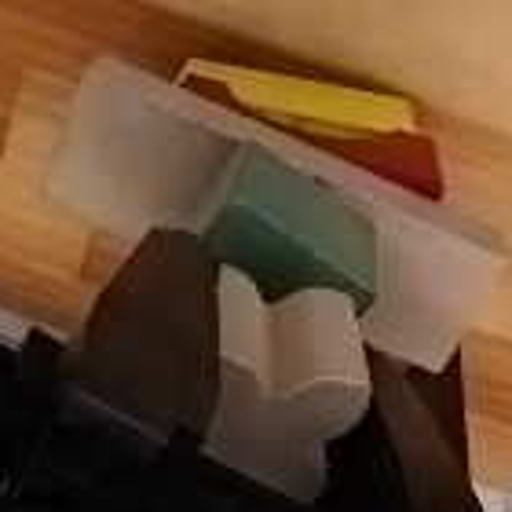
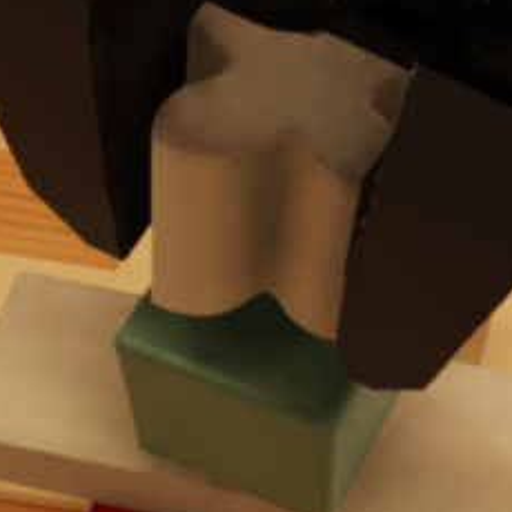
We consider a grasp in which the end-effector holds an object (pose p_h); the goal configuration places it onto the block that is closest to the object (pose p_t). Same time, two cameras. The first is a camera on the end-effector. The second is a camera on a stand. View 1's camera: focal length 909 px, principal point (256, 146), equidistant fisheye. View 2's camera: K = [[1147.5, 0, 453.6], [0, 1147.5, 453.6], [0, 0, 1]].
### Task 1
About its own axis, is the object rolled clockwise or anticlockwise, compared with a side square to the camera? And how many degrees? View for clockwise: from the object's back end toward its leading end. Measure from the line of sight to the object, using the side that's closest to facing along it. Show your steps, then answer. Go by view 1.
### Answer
Across its leading end, its midline runs from (177, 322) to (328, 358)
Square to the camera, that would run from (175, 343) to (333, 337)
So it's rolled about 18° clockwise
So: clockwise, 18°
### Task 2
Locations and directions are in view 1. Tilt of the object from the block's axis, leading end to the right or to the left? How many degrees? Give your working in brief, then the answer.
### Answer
Leading end at (254, 341)
20 mm back along its center line: (257, 419)
If it were straight, that would be at (237, 419)
The difference has a component of 18.6 px to the right
At about 7.39 px/mm, that's 18.6 / 7.39 = 2.5 mm
Its back end leans asin(2.5 / 20) = 7° that way, so its leading end points to the left
So: left, 7°
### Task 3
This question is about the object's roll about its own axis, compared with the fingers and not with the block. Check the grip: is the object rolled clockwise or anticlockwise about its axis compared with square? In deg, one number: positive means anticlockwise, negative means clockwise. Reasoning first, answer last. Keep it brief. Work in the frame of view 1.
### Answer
Across its leading end, its midline runs from (177, 322) to (328, 358)
Square in the fingers, that would run from (187, 302) to (317, 376)
So it's rolled about 18° anticlockwise
So: 18
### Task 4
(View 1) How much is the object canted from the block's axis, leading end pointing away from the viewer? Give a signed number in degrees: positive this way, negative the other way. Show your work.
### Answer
If it were straight, the object would be seen about 34° from end-on
It's seen about 32° from end-on
Its back end leans 34 - 32 = 2° toward the viewer, so its leading end points away from the viewer
So: 2
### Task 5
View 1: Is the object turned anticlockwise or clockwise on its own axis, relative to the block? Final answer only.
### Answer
anticlockwise
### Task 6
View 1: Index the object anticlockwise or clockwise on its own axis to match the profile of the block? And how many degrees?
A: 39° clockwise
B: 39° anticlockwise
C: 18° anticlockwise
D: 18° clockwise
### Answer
D
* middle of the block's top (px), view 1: (257, 313)
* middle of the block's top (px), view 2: (274, 293)
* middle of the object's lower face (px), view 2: (275, 247)
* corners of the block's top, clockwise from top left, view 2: (224, 171), (427, 251), (329, 429), (108, 337)
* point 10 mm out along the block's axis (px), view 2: (270, 241)
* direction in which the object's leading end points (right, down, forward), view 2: [-0.22, 0.50, 0.84]
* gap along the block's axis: 8.6 mm
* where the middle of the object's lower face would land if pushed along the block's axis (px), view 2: (277, 291)
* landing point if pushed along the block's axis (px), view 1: (259, 312)
